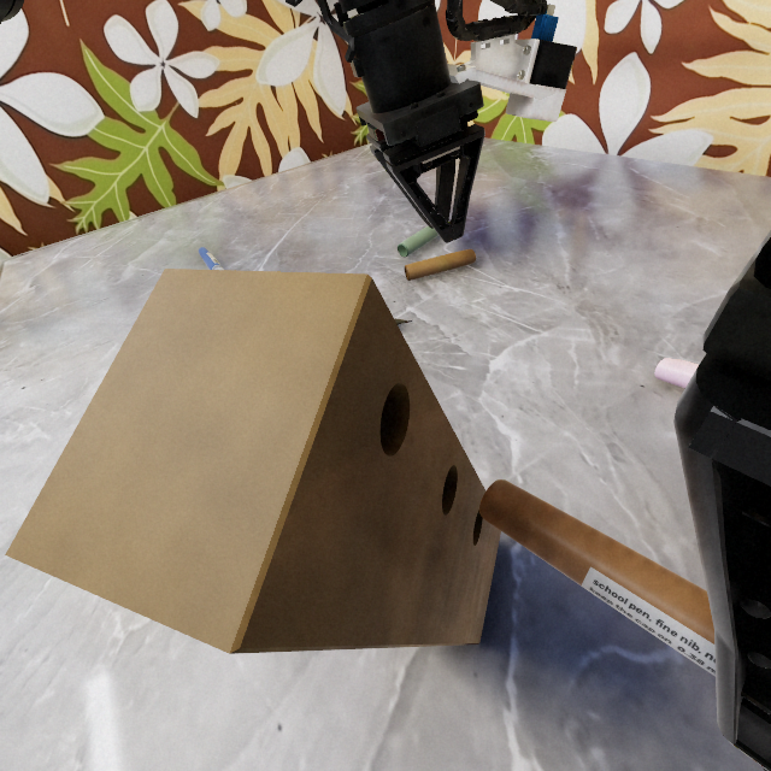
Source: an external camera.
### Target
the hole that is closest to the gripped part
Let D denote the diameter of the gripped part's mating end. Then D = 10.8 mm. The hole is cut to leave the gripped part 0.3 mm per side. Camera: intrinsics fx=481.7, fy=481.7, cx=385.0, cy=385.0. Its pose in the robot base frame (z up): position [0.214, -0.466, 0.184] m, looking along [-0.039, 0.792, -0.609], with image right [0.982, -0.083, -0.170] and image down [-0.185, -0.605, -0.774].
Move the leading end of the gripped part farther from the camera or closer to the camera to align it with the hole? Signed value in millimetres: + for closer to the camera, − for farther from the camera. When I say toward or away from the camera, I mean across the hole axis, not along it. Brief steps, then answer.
Leading end at (487, 495), hole at (450, 490)
Gap along the axis ≈ 8.7 mm
Pushed straight in, it lands at (449, 487)
Its miss has a component of 0.6 px closer to the camera
Scale that way ≈ 1.11 px/mm
Offset = 0.6 / 1.11 = 0.5 mm
=> -0.5
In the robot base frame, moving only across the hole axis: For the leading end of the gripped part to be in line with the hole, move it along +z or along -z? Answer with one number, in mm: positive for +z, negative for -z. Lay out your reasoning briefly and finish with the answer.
Move down in the image ≈ 0.6 mm, along [-0.37, -0.71, -0.60]
Move farther from the camera ≈ 0.6 mm, along [0.28, 0.53, -0.80]
z: 0.6 × -0.6 + 0.6 × -0.8 = -0.8 mm
=> -0.8
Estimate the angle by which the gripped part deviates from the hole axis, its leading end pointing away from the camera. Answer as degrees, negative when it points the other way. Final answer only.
7
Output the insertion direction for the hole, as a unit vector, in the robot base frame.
[-0.89, 0.47, 0.00]
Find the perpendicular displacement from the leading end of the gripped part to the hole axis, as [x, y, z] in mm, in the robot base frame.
[-0.1, -0.2, -0.8]
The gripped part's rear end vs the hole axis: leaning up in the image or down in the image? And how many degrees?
Down, 20 degrees
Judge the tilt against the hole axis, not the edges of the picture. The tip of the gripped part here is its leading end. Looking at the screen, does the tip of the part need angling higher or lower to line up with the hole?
Lower
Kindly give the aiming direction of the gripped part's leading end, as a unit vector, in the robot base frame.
[-0.67, 0.73, 0.11]
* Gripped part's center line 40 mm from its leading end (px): (682, 614)
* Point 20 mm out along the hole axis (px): (540, 509)
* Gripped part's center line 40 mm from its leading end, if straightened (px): (700, 539)
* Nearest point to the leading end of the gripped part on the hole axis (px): (487, 498)
